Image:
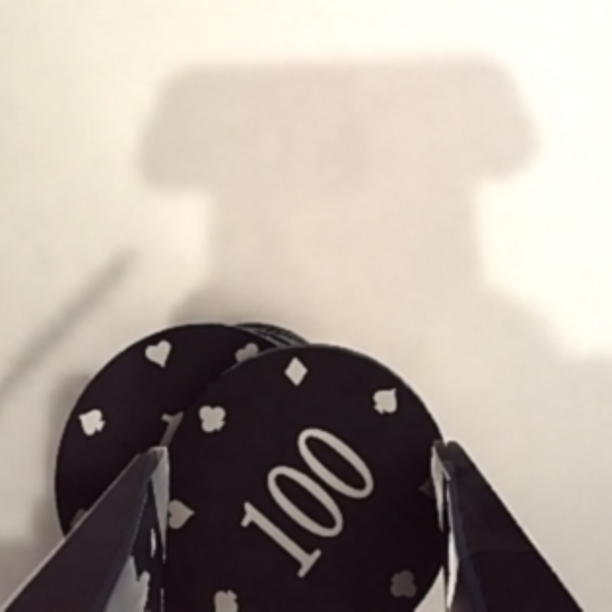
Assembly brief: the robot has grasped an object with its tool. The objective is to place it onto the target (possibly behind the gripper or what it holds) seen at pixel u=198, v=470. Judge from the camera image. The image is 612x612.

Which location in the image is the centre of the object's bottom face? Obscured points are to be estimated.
(308, 491)
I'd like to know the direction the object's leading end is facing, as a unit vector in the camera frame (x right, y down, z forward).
[-0.01, 0.11, 0.99]
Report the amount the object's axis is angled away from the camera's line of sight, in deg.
20
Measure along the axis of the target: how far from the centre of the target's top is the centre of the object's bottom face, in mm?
2.0 mm
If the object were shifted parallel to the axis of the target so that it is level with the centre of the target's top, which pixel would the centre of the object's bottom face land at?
(308, 487)
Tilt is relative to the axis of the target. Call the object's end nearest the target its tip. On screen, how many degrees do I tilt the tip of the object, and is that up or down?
5°, down
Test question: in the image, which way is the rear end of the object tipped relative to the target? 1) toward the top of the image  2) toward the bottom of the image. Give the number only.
2
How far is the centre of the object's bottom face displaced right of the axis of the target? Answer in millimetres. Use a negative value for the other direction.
+15.0
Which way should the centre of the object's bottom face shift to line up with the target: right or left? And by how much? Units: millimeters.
15.0 mm left
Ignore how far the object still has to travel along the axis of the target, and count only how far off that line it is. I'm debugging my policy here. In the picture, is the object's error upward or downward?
Downward
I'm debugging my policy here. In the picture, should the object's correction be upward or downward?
Upward
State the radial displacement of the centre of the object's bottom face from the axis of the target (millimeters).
15.1
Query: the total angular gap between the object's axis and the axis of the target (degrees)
5
